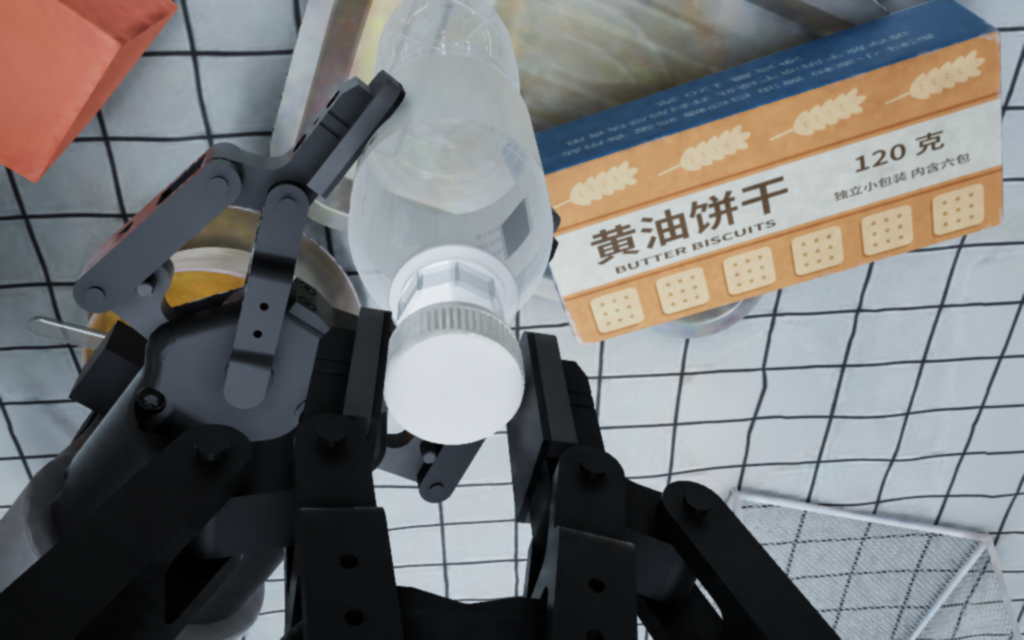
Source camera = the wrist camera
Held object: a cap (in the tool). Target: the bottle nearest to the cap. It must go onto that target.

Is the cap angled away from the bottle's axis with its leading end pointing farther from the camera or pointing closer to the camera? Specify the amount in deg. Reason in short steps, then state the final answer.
Leading end at [452, 359]
10 mm back along its center line: [454, 385]
If it were straight, that would be at [453, 387]
The difference has a component of 2.3 px closer to the camera
At about 3.81 px/mm, that's 2.3 / 3.81 = 0.6 mm
Its back end leans asin(0.6 / 10) = 3° that way, so its leading end points farther from the camera
So: 3° farther
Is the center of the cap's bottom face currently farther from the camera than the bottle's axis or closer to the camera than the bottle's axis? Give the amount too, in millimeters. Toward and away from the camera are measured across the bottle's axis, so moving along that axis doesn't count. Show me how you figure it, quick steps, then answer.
Leading end at [452, 359], bottle at [451, 327]
Gap along the axis ≈ 9.9 mm
Pushed straight on, it lands at [452, 333]
Its miss has a component of 5.5 px farther from the camera
Scale that way ≈ 3.65 px/mm
Offset = 5.5 / 3.65 = 1.5 mm
So: 1.5 mm farther
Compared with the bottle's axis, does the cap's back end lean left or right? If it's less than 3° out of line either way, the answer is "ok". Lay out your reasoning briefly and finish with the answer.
Leading end at [452, 359]
10 mm back along its center line: [454, 385]
If it were straight, that would be at [453, 387]
The difference has a component of 0.6 px right
At about 4.85 px/mm, that's 0.6 / 4.85 = 0.1 mm
Its back end leans asin(0.1 / 10) = 1° that way, so its leading end points left
So: ok
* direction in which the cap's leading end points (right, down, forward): [-0.09, -0.51, 0.86]
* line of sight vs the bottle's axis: 34°
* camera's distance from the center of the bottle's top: 19.6 cm
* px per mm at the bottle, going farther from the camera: 3.7
